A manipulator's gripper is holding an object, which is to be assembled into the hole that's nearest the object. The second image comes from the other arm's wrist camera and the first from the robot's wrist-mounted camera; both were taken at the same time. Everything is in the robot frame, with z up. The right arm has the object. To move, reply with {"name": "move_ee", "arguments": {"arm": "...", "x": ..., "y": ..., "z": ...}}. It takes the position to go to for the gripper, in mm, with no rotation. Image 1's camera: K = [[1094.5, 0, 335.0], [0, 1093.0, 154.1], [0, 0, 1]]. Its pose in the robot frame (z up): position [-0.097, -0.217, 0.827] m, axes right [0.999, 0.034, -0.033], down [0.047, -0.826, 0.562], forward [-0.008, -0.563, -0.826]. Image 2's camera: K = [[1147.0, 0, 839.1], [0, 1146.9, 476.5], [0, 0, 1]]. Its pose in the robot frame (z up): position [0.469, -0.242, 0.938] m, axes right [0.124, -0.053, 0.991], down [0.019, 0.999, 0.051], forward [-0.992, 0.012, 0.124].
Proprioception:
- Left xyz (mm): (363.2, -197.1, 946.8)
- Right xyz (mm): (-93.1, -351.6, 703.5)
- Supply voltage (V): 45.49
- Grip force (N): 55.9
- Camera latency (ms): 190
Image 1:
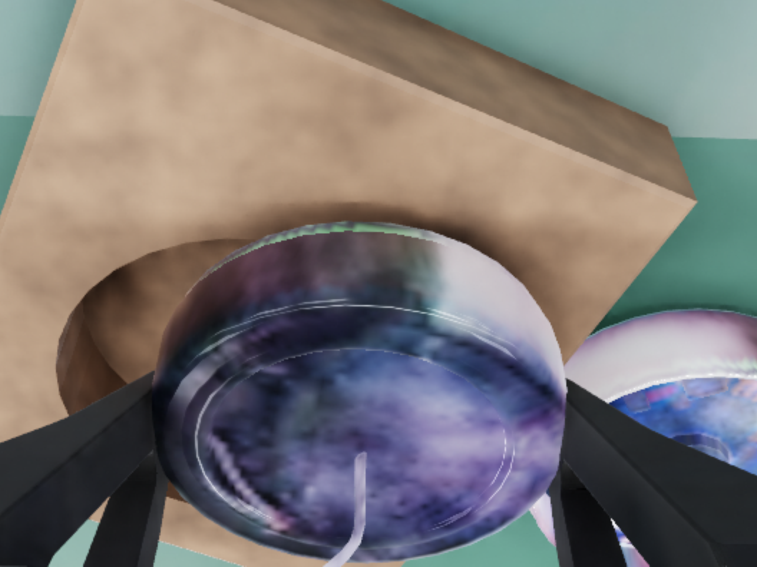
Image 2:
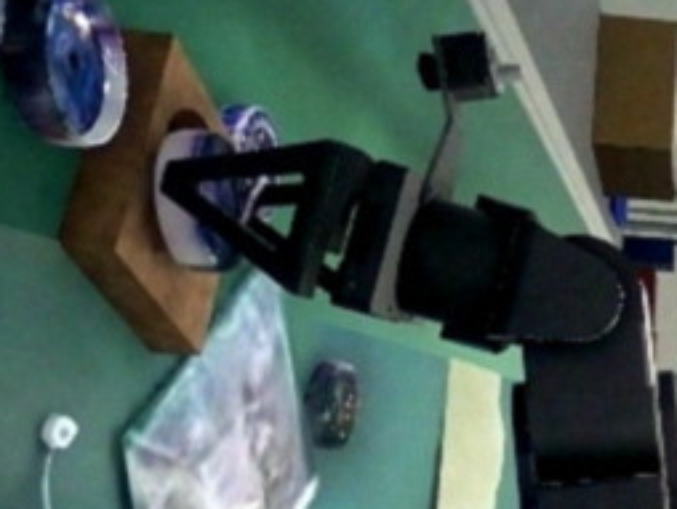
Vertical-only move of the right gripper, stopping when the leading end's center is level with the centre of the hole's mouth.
{"name": "move_ee", "arguments": {"arm": "right", "x": -93.1, "y": -351.6, "z": 698.2}}
